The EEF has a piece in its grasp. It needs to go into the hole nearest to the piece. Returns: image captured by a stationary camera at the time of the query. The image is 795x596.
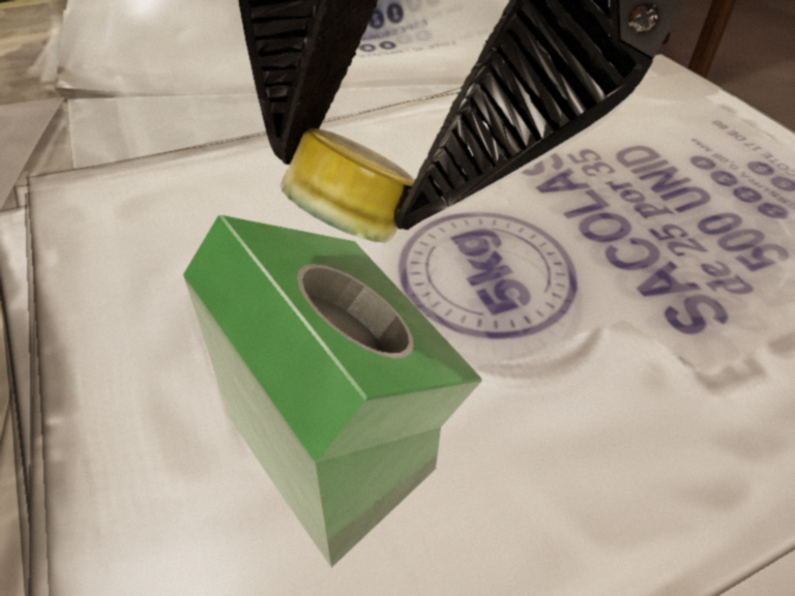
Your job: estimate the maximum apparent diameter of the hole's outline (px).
127 px
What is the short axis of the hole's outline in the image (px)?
50 px
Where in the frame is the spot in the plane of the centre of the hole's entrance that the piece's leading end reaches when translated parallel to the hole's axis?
[304, 260]
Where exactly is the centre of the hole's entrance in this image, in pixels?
[357, 308]
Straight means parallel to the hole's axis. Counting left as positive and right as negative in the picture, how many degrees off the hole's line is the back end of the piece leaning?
8°
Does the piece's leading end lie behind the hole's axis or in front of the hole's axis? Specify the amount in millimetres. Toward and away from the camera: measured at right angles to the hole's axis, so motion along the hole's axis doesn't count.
behind, 5.7 mm
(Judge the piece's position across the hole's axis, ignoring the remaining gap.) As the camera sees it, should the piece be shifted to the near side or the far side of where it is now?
the near side
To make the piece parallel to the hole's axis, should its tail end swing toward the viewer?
yes
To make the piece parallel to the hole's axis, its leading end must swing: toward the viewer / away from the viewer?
away
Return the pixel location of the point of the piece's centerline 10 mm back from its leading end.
[357, 171]
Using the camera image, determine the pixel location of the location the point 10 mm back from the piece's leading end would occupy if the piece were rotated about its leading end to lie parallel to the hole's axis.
[362, 174]
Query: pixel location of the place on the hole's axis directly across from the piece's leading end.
[393, 259]
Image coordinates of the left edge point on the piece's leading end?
[282, 181]
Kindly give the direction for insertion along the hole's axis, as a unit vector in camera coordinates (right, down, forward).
[-0.57, 0.75, 0.34]
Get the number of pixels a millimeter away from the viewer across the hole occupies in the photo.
1.7
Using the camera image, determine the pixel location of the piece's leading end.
[338, 210]
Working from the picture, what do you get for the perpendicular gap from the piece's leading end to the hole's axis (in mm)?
17.4 mm
